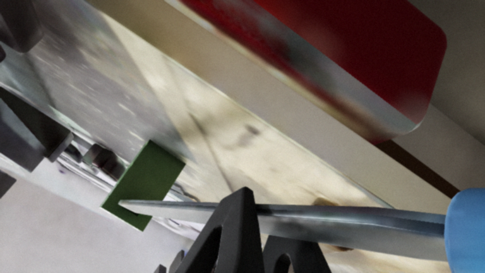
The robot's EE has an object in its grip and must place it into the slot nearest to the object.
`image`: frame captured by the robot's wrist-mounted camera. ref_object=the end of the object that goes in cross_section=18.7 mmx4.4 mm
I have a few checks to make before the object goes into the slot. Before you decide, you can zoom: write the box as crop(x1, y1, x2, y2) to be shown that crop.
crop(90, 160, 190, 260)
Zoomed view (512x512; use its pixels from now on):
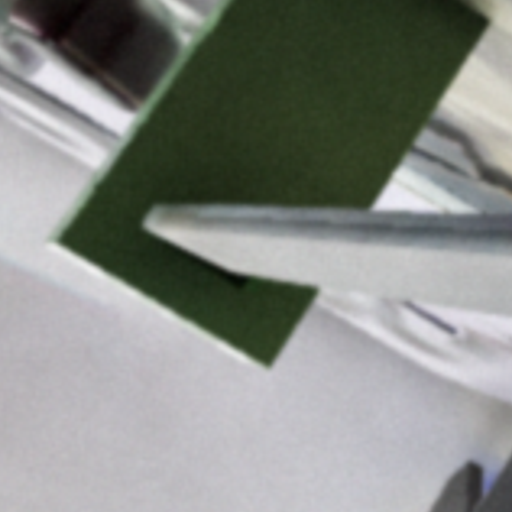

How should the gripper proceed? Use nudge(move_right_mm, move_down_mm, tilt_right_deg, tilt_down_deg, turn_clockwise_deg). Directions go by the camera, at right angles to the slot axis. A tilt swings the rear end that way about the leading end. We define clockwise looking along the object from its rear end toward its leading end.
nudge(4.1, 2.0, -6, -2, 5)
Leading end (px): (196, 238)
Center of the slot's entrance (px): (214, 250)
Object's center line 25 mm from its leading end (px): (235, 243)
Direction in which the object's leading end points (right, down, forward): [-0.53, 0.15, 0.83]

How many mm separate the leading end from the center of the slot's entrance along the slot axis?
Unclear from nearly end-on: about 0 to 12 mm. A side view would settle it.
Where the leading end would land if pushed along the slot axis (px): (190, 238)
